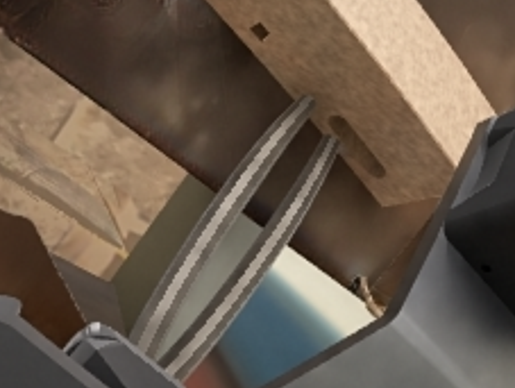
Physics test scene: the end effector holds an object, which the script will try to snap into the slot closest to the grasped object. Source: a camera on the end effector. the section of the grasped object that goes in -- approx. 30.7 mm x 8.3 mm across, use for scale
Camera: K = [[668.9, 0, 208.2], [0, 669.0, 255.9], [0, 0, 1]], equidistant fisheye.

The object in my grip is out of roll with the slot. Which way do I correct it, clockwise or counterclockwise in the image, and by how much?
Counterclockwise, by 12°.

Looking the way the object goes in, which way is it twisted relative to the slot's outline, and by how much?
Clockwise, 12°

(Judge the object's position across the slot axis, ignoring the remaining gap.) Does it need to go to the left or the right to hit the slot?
right

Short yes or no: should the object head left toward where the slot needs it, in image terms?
No

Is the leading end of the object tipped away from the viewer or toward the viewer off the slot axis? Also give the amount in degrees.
Away, 2 deg

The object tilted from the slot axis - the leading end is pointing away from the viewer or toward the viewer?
Away

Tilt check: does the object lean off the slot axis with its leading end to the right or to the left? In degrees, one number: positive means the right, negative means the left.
-1

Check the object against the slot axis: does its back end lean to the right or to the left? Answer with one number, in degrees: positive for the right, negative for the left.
1

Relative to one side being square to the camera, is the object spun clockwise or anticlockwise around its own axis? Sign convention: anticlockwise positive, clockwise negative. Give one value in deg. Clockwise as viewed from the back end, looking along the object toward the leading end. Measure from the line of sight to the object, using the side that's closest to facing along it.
-35

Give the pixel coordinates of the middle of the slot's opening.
[357, 147]

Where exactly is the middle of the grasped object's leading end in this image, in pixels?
[320, 121]

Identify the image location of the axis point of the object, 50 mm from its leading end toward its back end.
[251, 220]

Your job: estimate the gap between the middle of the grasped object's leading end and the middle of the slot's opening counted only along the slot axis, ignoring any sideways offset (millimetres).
3 mm

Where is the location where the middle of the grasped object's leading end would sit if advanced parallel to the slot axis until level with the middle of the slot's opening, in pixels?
[323, 117]

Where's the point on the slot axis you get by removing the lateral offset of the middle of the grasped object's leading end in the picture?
[354, 151]
